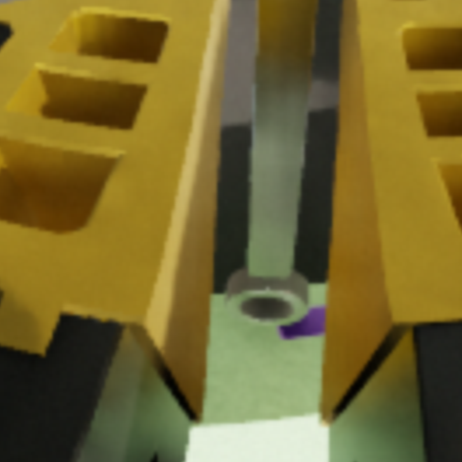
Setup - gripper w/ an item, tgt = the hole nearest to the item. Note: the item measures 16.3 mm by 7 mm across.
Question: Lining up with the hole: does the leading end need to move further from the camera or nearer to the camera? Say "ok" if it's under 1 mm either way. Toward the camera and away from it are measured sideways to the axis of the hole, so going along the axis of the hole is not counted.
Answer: further

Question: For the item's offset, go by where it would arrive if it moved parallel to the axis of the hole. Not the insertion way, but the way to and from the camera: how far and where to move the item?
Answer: 6.3 mm farther from the camera

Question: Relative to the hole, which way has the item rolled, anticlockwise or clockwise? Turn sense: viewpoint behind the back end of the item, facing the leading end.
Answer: clockwise

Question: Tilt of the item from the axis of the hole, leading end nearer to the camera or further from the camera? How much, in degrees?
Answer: 0.3° nearer

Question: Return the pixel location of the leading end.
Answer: (266, 315)

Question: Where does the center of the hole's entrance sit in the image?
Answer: (318, 320)

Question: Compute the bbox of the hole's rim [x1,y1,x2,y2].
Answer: [276, 301, 360, 339]

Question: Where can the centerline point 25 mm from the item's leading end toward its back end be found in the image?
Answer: (270, 252)

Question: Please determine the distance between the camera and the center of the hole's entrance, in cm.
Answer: 17.2 cm

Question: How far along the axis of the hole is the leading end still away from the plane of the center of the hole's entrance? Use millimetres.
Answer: 10.6 mm
